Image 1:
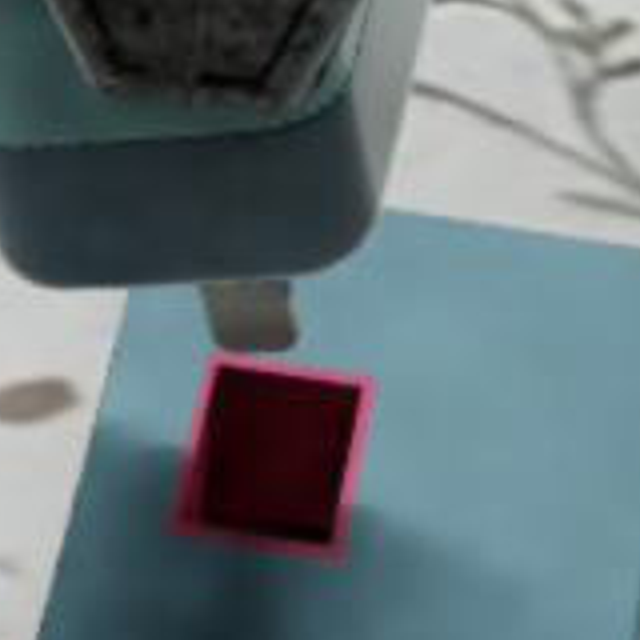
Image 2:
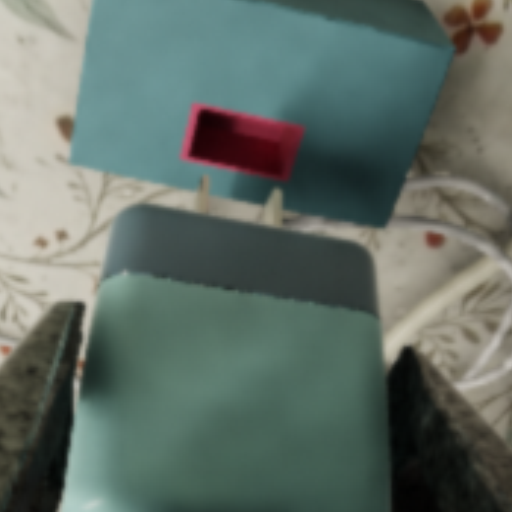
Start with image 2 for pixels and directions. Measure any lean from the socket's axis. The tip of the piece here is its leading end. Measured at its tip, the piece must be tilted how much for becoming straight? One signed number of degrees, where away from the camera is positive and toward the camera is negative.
+16°
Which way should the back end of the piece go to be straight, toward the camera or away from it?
Toward the camera, by 16°.
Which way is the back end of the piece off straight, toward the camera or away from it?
Away from the camera, by 16°.
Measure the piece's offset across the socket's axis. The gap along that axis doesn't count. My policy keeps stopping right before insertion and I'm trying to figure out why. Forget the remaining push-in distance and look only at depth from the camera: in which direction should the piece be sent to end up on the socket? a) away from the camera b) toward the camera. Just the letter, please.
b
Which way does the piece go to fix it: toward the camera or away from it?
Toward the camera, 1.1 mm.
